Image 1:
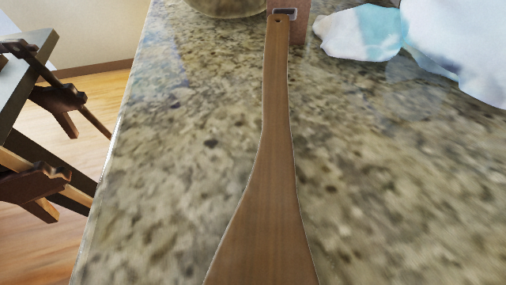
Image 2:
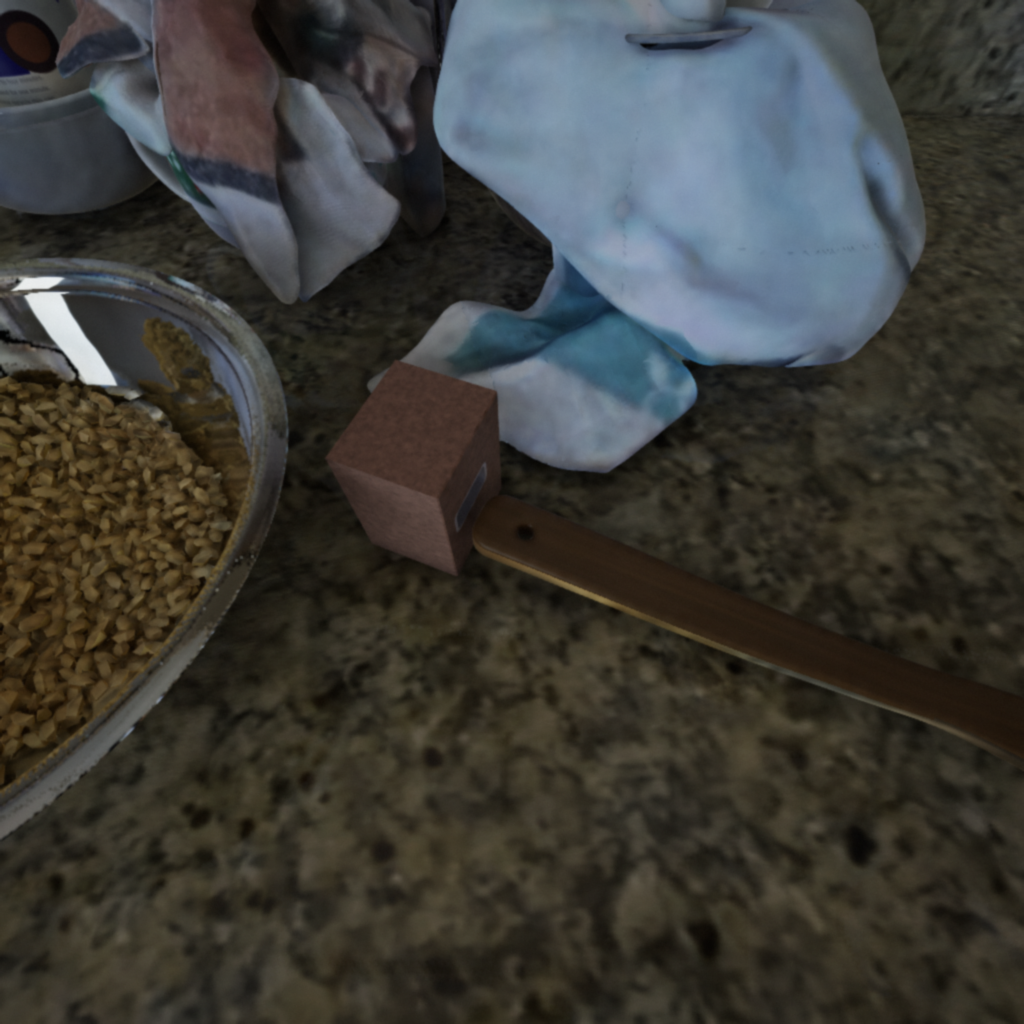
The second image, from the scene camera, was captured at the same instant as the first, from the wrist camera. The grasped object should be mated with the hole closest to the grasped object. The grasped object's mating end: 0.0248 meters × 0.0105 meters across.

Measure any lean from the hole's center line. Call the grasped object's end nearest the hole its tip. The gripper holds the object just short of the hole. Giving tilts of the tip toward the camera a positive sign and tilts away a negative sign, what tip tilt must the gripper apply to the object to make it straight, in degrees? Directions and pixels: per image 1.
-4°
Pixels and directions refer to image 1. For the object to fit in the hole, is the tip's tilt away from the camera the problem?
No
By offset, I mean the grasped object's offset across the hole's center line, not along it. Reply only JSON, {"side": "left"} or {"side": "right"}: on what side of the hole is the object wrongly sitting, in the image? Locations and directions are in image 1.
{"side": "left"}
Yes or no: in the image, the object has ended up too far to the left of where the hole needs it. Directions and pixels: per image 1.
Yes
